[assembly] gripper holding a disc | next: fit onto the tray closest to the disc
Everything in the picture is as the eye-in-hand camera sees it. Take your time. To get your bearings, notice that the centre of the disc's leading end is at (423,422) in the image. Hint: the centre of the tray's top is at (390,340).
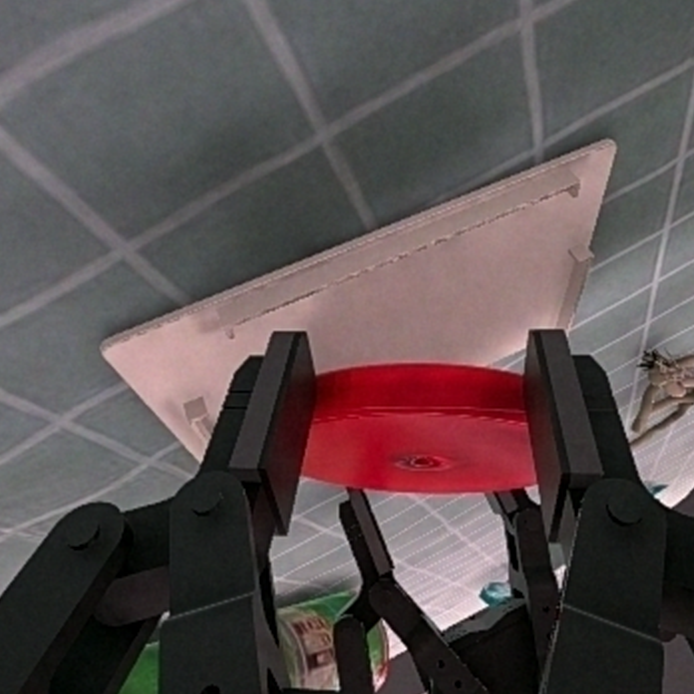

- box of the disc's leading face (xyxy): [261, 358, 590, 461]
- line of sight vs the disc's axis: 73°
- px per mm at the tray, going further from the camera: 1.5
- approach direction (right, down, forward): [-0.40, -0.74, 0.55]
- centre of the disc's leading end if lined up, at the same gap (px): (427,409)
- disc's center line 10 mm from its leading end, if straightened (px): (437,451)
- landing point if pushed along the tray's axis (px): (388,354)

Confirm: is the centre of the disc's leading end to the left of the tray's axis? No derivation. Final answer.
yes

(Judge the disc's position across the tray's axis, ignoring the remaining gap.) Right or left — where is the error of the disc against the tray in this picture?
Left

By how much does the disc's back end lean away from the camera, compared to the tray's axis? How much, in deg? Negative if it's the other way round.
1

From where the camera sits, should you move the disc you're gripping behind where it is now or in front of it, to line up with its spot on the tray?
In front
